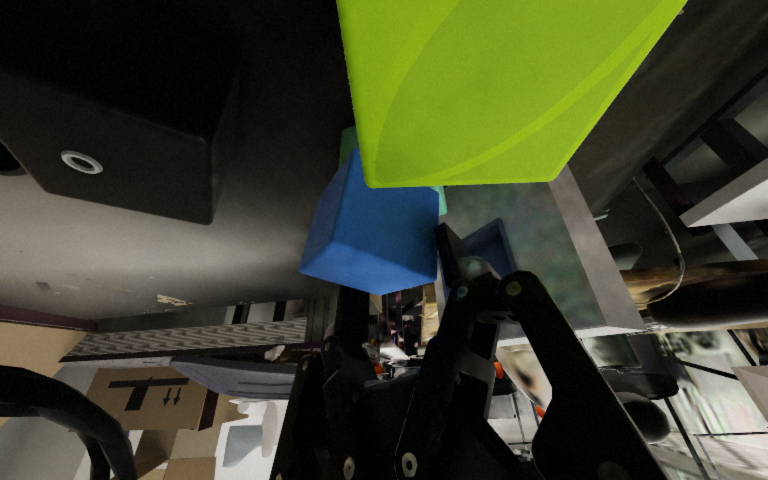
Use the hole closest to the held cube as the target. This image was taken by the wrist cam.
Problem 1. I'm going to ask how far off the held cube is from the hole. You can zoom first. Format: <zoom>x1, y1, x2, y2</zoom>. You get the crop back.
<zoom>250, 50, 640, 440</zoom>
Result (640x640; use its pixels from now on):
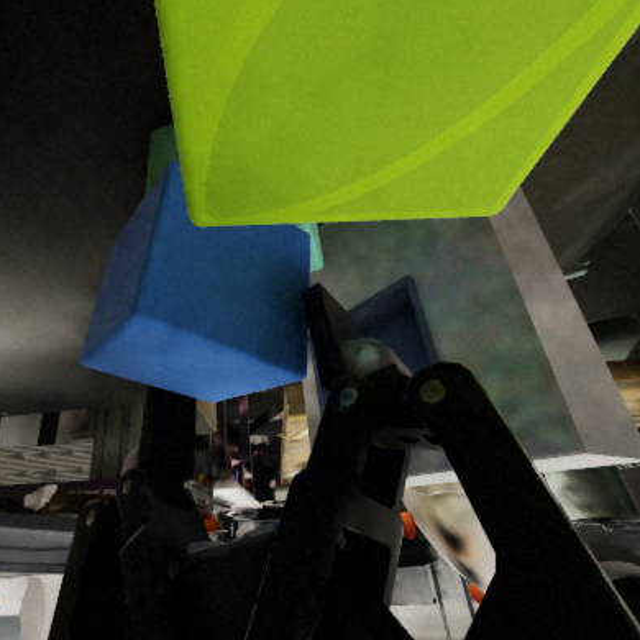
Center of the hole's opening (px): (366, 372)
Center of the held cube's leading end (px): (260, 324)
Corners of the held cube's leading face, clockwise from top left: (229, 289), (316, 231), (309, 380), (212, 404)
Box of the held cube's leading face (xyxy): [212, 231, 316, 404]
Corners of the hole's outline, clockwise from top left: (313, 337), (409, 282), (448, 425), (329, 452)
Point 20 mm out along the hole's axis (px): (332, 366)
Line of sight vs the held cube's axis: 60°
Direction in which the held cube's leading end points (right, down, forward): [0.85, 0.33, 0.41]

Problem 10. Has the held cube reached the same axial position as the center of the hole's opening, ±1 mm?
No
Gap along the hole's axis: 59.8 mm
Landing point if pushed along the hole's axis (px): (373, 349)
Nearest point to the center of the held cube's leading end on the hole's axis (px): (253, 351)
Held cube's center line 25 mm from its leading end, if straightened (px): (201, 311)

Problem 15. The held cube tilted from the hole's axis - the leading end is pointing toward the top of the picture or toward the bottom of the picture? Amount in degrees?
8° down

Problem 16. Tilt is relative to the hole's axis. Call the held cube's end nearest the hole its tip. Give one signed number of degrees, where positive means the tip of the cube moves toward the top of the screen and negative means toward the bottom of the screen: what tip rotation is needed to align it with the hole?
8

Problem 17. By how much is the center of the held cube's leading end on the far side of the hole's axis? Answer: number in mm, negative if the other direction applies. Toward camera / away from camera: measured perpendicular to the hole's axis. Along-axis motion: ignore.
-1.4

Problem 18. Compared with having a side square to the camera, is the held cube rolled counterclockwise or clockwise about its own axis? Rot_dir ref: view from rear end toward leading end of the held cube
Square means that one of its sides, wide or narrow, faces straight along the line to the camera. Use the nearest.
Counterclockwise

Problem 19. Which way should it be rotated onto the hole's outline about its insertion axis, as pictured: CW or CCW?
CCW

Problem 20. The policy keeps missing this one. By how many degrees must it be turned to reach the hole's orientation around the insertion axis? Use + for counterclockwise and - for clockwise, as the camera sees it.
6°
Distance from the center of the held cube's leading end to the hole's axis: 10.9 mm
